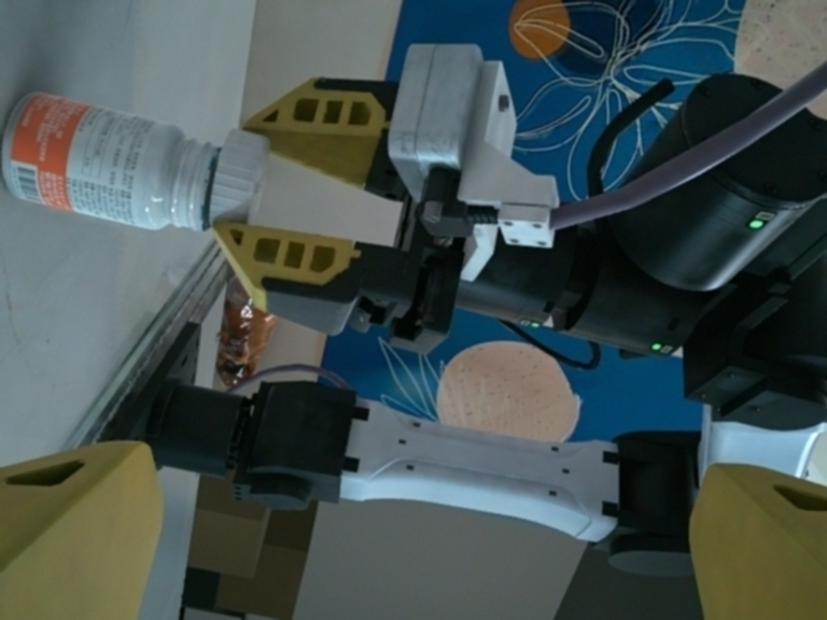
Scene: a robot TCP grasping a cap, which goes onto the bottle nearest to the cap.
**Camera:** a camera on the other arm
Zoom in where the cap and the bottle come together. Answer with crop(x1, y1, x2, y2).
crop(100, 80, 320, 300)
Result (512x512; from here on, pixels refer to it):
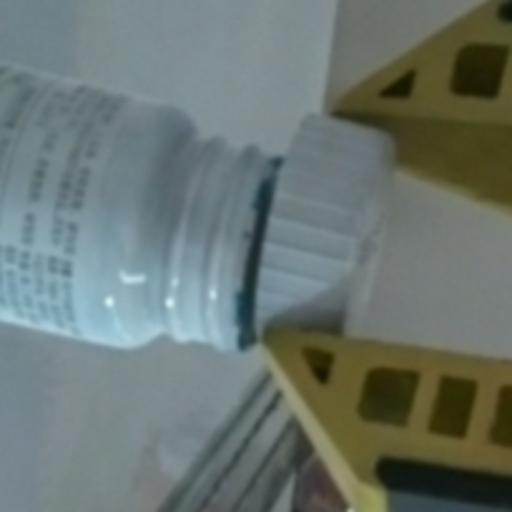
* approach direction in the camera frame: [-0.97, -0.22, -0.08]
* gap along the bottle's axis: 1.0 mm
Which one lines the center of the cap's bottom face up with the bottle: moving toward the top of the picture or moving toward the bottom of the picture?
down
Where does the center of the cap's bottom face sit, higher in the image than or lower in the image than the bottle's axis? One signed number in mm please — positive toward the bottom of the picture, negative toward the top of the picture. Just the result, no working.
-5.3
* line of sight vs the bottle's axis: 78.5°
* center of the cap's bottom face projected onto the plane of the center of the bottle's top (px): [280, 226]
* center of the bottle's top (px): [268, 255]
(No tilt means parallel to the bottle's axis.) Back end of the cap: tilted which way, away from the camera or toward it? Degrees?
Away from the camera, 2.5°
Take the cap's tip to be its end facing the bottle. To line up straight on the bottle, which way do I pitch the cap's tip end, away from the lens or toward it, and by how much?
Away from the lens, 2.5°
